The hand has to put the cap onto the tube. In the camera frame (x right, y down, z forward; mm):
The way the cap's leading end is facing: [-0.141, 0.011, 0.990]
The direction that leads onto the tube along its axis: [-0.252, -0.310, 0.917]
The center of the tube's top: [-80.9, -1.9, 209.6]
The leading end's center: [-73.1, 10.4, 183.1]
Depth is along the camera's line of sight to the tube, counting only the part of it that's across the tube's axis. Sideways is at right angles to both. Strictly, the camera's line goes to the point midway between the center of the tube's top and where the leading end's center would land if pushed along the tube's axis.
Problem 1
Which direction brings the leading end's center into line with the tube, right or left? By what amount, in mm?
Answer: left, 1.5 mm
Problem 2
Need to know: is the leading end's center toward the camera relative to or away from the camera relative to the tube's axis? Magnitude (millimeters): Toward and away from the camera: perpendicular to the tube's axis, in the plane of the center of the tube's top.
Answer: away, 2.8 mm
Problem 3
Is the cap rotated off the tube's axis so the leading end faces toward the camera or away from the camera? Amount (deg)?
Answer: away, 15.7°
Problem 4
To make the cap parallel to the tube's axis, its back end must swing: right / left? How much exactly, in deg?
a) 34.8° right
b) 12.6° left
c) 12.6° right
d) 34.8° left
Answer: c
